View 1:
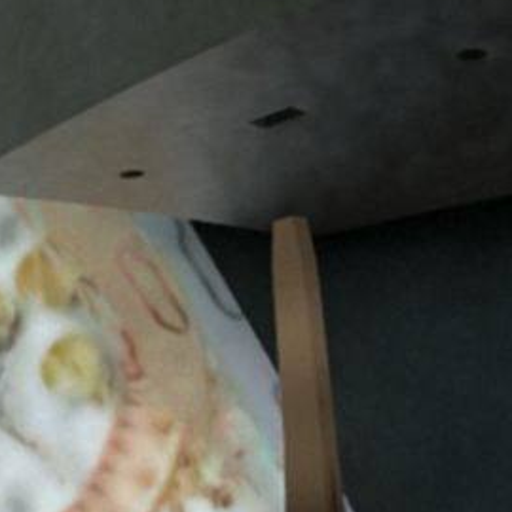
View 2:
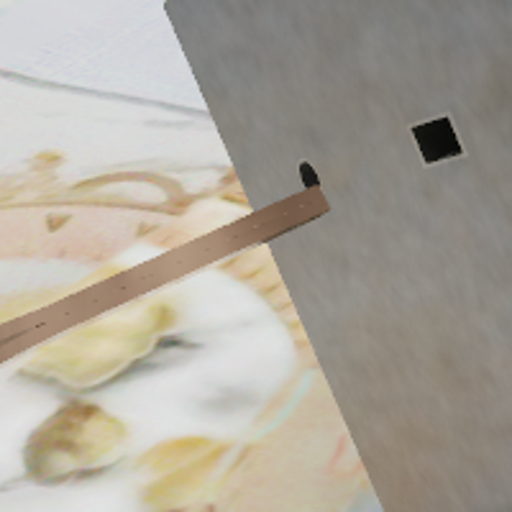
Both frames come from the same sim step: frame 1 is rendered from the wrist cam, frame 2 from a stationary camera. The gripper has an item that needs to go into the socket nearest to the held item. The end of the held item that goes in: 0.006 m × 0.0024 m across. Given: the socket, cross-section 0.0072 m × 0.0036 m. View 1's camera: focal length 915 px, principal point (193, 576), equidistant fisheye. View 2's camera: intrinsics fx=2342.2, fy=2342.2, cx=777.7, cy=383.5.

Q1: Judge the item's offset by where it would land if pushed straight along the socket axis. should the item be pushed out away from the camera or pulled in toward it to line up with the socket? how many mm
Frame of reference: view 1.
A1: pulled in toward the camera, 1 mm

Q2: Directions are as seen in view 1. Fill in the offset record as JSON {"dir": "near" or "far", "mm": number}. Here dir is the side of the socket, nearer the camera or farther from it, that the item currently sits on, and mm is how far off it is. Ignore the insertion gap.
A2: {"dir": "far", "mm": 1}
